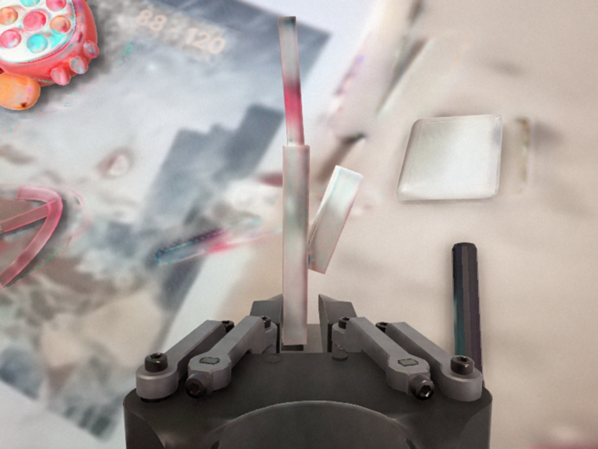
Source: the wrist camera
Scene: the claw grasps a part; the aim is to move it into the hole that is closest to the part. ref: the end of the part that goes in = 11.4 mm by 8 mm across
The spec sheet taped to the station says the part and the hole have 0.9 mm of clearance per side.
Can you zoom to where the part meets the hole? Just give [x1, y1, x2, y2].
[220, 250, 350, 380]
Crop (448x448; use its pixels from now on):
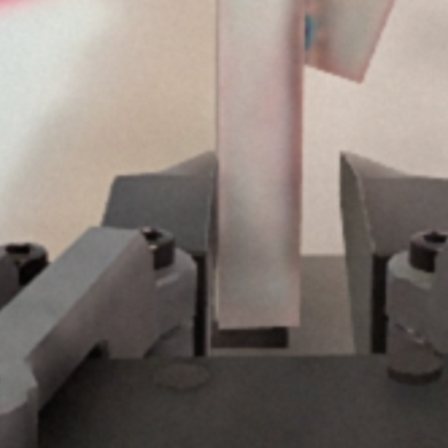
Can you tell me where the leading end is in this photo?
(256,313)
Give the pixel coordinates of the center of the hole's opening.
(241,334)
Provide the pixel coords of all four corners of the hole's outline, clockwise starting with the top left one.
(195,321), (287,321), (290,348), (193,348)
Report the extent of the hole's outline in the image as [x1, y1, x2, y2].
[193, 321, 290, 348]
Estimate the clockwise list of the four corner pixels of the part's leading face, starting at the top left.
(215,301), (293,297), (299,325), (218,330)
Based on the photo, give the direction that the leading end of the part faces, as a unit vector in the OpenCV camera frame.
[0.01, 0.97, 0.25]
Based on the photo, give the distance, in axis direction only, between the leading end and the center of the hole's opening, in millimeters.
4.8 mm
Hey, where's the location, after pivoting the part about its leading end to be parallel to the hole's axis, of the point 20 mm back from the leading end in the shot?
(258,172)
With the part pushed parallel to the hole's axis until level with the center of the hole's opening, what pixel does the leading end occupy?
(256,346)
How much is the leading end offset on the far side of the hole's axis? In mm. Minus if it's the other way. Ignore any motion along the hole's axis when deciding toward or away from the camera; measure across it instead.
-4.4
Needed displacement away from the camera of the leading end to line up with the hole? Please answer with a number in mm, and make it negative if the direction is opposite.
+4.4
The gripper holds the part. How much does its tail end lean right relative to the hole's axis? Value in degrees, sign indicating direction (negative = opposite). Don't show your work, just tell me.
-1
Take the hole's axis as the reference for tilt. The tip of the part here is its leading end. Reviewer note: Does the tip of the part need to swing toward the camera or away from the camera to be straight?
The tip needs to swing 7° toward the camera.
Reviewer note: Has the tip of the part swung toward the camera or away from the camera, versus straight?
The tip has swung 7° away from the camera.
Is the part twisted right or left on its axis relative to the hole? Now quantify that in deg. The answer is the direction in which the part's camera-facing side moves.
right, 4 degrees
